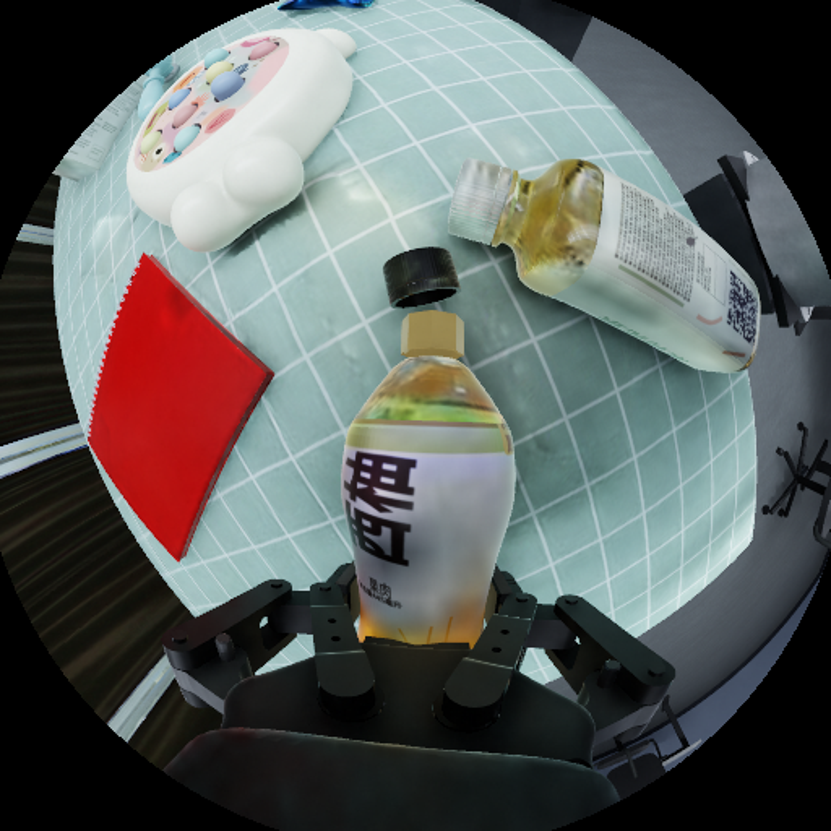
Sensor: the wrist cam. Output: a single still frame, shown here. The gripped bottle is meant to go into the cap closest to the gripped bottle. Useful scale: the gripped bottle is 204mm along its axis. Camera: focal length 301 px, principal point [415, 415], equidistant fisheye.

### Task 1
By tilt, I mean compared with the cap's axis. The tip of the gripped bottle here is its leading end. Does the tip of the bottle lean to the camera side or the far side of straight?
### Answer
It leans to the far side, by 12°.
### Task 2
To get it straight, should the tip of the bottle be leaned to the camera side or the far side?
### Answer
Lean it 12° to the camera side.
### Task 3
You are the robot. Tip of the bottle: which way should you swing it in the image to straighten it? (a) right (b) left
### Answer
b
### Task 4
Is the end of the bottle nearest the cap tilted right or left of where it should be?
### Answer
right
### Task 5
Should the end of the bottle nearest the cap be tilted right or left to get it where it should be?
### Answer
left
